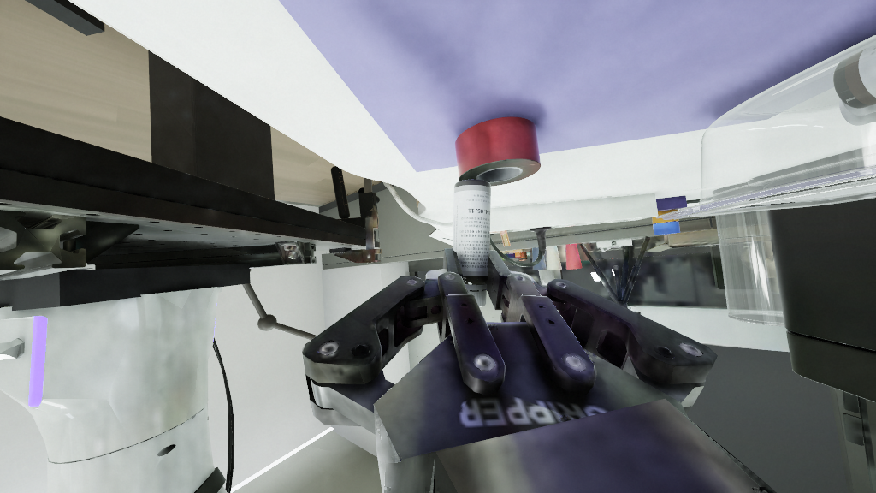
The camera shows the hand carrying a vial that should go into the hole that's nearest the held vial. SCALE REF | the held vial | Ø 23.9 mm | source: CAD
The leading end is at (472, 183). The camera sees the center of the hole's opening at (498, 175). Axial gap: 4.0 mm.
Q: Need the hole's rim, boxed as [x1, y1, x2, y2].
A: [478, 168, 520, 181]
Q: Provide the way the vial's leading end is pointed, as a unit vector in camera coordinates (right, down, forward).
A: [0.03, -1.00, 0.02]
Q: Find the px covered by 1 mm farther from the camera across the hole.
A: 0.5
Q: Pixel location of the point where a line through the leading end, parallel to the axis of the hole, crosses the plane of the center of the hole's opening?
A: (471, 177)
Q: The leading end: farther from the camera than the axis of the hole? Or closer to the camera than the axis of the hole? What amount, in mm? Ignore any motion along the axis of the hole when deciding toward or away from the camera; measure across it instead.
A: closer, 4.3 mm
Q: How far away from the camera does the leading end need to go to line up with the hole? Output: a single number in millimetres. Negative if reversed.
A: 4.3
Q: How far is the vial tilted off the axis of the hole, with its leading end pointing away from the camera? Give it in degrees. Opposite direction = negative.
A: 0
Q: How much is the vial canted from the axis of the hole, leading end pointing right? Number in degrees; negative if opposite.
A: 7
